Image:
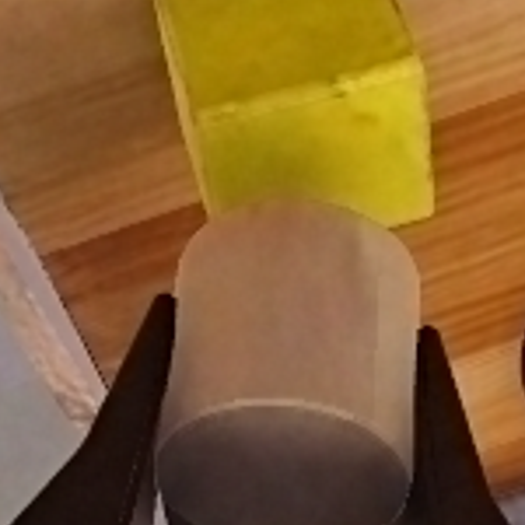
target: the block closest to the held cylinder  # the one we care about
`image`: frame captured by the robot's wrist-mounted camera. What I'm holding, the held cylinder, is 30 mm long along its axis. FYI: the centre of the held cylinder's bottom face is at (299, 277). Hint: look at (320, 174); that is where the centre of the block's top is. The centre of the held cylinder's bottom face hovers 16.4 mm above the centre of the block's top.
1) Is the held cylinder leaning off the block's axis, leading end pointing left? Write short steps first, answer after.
Leading end at (299, 277)
20 mm back along its center line: (287, 411)
If it were straight, that would be at (341, 407)
The difference has a component of 52.4 px left
At about 8.88 px/mm, that's 52.4 / 8.88 = 5.9 mm
Its tail end leans asin(5.9 / 20) = 17° that way, so its leading end points right
Answer: No
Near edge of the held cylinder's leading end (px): (271, 194)
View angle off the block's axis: 47°
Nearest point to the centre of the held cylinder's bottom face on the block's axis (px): (354, 268)
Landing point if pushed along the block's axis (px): (267, 183)
